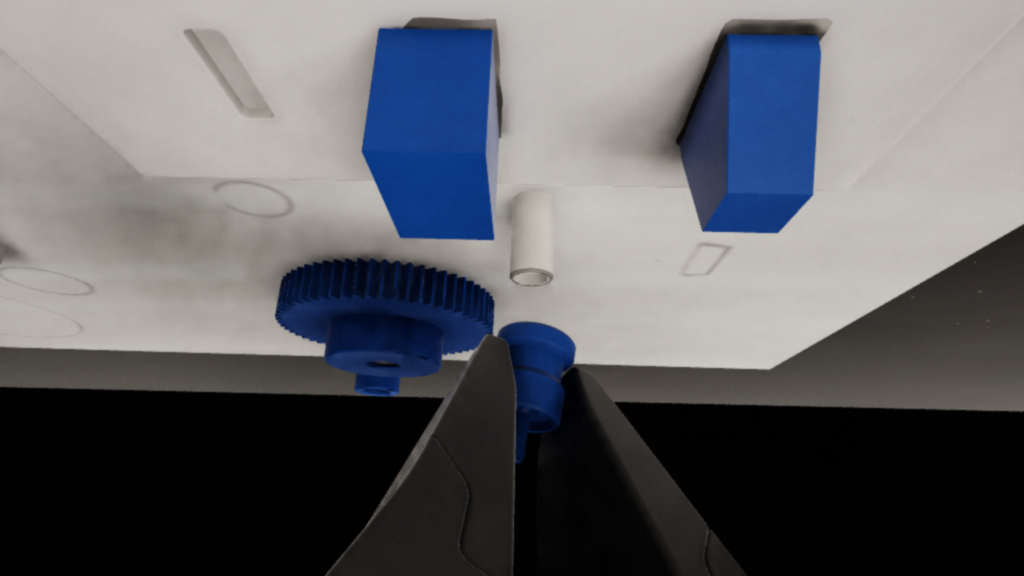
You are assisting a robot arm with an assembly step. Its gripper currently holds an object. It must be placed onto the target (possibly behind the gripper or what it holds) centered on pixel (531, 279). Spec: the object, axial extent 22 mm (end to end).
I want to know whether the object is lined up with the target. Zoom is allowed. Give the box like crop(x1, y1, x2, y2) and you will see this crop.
crop(340, 170, 640, 470)
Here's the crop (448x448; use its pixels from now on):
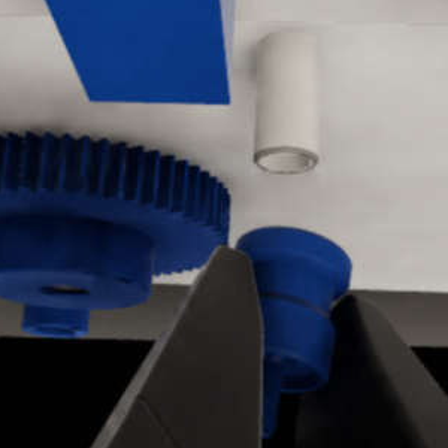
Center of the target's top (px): [285, 163]
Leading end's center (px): [294, 254]
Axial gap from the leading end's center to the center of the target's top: 13 mm
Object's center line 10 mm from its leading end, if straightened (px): [292, 336]
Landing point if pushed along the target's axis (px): [295, 159]
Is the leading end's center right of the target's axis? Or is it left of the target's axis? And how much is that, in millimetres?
1 mm right
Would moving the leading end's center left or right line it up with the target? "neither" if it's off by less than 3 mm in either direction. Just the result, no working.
neither
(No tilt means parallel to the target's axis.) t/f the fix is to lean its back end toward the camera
false
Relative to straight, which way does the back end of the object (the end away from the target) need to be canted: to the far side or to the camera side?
Far side
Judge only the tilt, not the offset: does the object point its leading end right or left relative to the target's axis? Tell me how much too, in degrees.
10° right
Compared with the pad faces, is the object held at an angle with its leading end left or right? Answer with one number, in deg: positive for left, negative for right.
0
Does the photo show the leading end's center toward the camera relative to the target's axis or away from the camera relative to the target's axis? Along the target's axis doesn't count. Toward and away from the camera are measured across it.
Toward
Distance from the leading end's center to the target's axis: 2 mm
